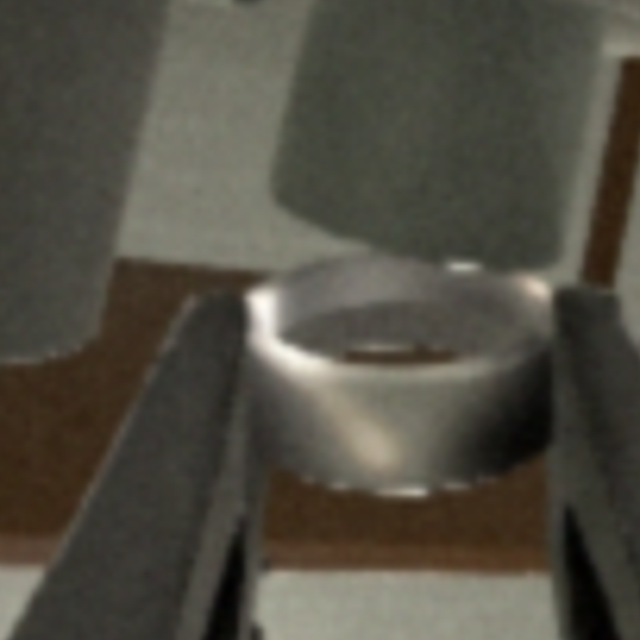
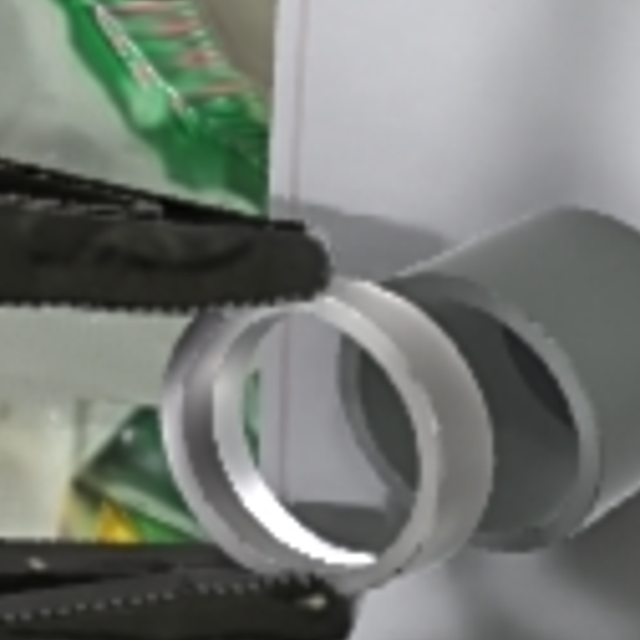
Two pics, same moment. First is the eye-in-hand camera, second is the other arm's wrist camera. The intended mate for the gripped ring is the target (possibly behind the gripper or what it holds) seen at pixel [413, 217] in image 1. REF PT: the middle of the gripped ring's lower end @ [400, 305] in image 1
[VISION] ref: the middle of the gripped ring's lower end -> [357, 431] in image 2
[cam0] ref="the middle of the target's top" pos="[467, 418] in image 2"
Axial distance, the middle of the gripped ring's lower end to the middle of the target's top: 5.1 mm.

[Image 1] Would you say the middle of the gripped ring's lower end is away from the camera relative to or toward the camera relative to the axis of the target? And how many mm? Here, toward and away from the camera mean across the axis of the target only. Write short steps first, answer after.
Image 1: leading end at [400, 305], target at [413, 217]
Image 2: leading end at [357, 431], target at [467, 418]
Let g be the gap along the axis, d the offset away from image 1's camera, and s the offset to the right in image 1
s ≈ 0.4 mm
In image 1 it looks 6.7 mm out along the axis: 0.97 g - 0.23 d = 6.7
In image 2 it looks 8.3 mm out along the axis: 0.67 g - 0.67 d - 0.32 s = 8.3
Solving: g = 5.1 mm, d = -7.4 mm
So: 7.4 mm toward
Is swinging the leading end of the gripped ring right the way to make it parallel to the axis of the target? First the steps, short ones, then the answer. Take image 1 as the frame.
Leading end at [400, 305]
10 mm back along its center line: [400, 432]
If it were straight, that would be at [372, 433]
The difference has a component of 27.5 px right
At about 12.69 px/mm, that's 27.5 / 12.69 = 2.2 mm
Its rear end leans asin(2.2 / 10) = 13° that way, so its leading end points left
So: yes
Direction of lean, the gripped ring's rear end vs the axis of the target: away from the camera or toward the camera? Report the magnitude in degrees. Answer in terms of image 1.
4 degrees away
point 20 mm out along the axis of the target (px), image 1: [363, 454]
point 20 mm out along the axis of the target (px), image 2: [319, 503]
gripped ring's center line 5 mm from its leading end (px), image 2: [321, 439]
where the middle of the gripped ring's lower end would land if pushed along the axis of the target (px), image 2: [394, 411]
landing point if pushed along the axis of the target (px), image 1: [413, 241]
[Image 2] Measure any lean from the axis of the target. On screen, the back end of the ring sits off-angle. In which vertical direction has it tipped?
Up
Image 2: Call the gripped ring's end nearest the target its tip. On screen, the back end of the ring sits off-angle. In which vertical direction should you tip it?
Down
